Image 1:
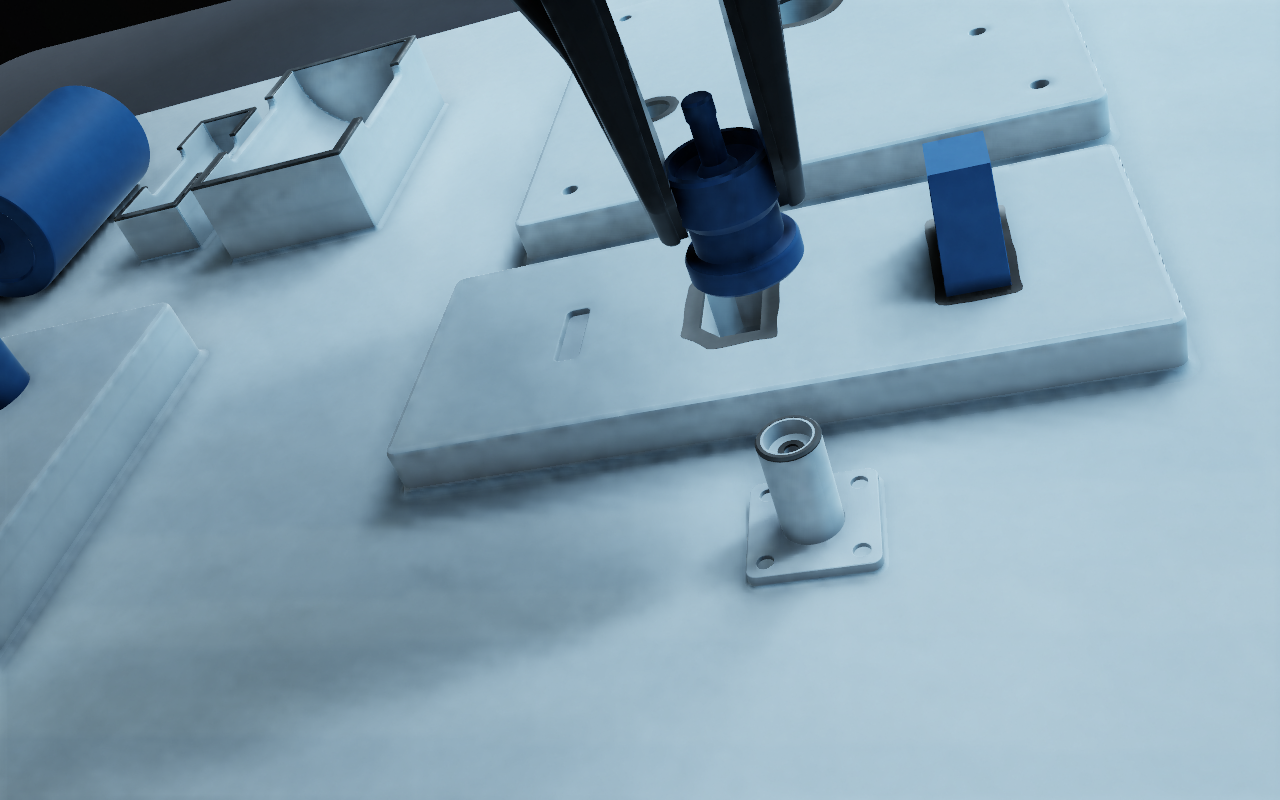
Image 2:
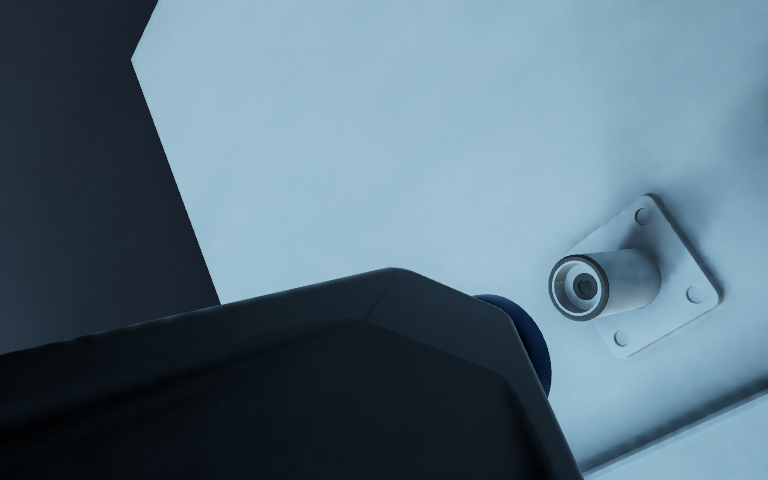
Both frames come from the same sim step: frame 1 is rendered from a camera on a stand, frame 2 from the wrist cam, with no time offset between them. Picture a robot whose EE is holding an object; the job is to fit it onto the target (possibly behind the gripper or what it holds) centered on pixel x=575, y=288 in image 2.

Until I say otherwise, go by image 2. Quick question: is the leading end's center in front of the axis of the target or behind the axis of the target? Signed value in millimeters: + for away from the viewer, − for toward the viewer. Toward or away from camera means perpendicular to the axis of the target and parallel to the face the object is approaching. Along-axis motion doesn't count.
-1.8
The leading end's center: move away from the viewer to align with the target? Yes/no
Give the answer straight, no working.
yes
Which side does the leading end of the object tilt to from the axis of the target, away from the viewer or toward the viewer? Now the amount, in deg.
1° away
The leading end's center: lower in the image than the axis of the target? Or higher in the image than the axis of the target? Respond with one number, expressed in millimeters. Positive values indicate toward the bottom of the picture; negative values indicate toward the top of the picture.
5.9
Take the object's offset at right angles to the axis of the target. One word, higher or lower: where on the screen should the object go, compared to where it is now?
higher
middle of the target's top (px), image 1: [787, 435]
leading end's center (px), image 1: [747, 264]
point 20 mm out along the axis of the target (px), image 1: [747, 304]
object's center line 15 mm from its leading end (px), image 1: [712, 151]
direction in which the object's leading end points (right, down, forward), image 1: [0.31, 0.75, 0.58]
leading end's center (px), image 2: [494, 362]
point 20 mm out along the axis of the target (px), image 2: [475, 305]
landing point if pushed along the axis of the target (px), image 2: [601, 332]
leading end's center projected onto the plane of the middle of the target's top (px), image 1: [788, 403]
